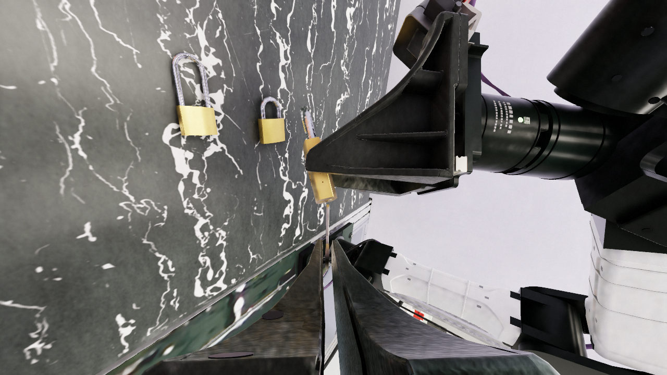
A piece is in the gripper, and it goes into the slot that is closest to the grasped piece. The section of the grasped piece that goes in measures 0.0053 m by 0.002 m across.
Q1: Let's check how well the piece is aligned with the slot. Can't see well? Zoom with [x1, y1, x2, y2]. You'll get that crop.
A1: [290, 170, 390, 270]
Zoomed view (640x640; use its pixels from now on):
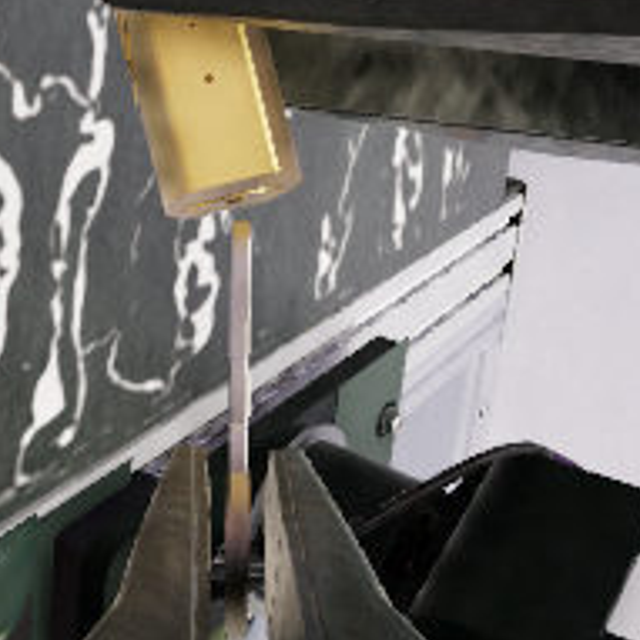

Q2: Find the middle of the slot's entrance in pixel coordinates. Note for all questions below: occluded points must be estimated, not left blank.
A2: (234, 200)

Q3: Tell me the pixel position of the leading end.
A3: (241, 222)

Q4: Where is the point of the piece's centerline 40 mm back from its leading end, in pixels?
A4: (235, 623)

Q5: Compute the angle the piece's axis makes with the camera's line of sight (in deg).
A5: 85°

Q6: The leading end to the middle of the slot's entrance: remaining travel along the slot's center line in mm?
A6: 2.9 mm

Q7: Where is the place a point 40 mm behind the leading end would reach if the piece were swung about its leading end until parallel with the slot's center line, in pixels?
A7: (337, 605)

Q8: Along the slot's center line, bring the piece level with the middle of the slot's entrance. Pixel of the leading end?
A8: (234, 195)

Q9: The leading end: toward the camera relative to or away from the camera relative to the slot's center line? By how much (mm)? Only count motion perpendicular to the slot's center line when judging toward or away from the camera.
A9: Unclear from this view: probably between 25.0 mm toward and 4.0 mm away. I'd look again from closer, or from another side.

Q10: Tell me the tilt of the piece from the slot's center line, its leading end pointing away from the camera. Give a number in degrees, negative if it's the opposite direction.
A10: 3

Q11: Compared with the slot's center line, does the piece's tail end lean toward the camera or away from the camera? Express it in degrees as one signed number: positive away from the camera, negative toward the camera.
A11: -3

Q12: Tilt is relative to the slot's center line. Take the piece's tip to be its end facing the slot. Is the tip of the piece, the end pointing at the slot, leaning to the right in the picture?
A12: Yes

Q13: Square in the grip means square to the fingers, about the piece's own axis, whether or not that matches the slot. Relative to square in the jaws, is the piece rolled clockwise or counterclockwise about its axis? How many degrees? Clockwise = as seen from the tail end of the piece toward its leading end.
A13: Hard to tell from this view: probably between 20° clockwise and 11° counterclockwise. I'd look again from closer, or from another side.

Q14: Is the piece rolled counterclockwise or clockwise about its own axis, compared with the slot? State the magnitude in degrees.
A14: Can't tell exactly from this view: probably between 17° clockwise and 14° counterclockwise. A closer look or another angle would help.
